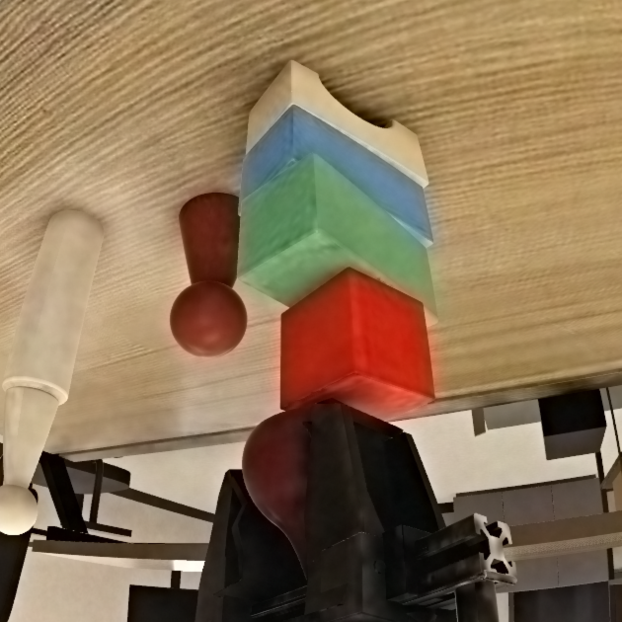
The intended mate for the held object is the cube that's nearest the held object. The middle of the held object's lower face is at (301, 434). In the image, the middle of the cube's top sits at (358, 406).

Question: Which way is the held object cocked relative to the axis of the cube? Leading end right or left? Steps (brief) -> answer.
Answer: Leading end at (301, 434)
10 mm back along its center line: (307, 468)
If it were straight, that would be at (301, 471)
The difference has a component of 6.7 px right
At about 3.9 px/mm, that's 6.7 / 3.9 = 1.7 mm
Its back end leans asin(1.7 / 10) = 10° that way, so its leading end points left
=> left
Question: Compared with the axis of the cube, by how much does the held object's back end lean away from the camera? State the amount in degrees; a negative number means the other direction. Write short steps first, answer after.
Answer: Leading end at (301, 434)
10 mm back along its center line: (307, 468)
If it were straight, that would be at (301, 471)
The difference has a component of 1.5 px toward the camera
At about 0.99 px/mm, that's 1.5 / 0.99 = 1.5 mm
Its back end leans asin(1.5 / 10) = 9° that way, so its leading end points away from the camera
=> -9
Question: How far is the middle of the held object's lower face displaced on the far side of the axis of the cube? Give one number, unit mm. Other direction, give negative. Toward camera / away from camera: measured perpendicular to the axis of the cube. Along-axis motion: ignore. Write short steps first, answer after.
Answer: Leading end at (301, 434), cube at (358, 406)
Gap along the axis ≈ 6.1 mm
Pushed straight on, it lands at (301, 412)
Its miss has a component of 5.8 px away from the camera
Scale that way ≈ 1.37 px/mm
Offset = 5.8 / 1.37 = 4.2 mm
=> +4.2
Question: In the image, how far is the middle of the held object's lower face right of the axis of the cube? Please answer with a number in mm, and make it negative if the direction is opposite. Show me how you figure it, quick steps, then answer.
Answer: Leading end at (301, 434), cube at (358, 406)
Gap along the axis ≈ 6.1 mm
Pushed straight on, it lands at (301, 412)
Its miss has a component of 57.0 px left
Scale that way ≈ 3.79 px/mm
Offset = 57.0 / 3.79 = 15.0 mm
=> -15.0
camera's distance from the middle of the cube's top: 13.3 cm
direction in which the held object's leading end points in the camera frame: [-0.11, -0.84, 0.53]
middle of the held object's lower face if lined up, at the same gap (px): (359, 428)
